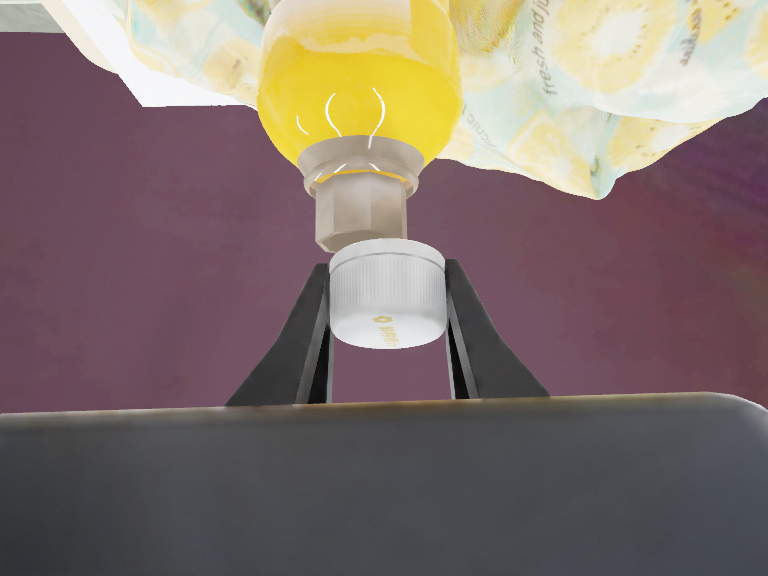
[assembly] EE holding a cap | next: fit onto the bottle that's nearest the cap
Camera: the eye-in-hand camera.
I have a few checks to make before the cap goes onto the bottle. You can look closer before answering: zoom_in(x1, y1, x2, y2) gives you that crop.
zoom_in(250, 170, 470, 390)
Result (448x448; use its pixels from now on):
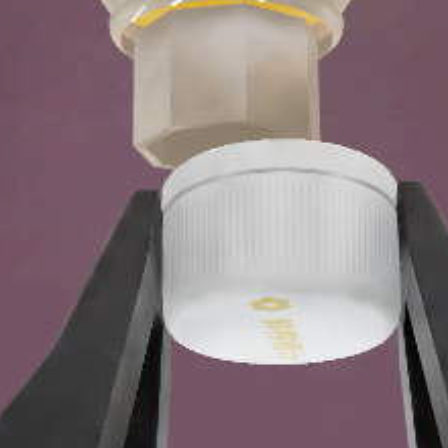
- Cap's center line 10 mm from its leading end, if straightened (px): [281, 268]
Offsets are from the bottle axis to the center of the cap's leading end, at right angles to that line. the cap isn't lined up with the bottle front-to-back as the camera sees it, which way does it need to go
back, away from the camera
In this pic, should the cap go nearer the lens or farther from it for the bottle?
Farther
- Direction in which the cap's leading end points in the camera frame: [-0.01, -0.92, 0.40]
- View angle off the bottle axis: 73 degrees
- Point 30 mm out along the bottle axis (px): [230, 369]
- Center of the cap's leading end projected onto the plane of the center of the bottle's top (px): [279, 141]
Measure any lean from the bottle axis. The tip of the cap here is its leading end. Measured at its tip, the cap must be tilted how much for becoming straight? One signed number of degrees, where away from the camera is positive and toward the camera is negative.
-11°
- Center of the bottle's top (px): [228, 150]
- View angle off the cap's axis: 64 degrees
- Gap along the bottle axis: 7 mm
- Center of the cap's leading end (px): [280, 194]
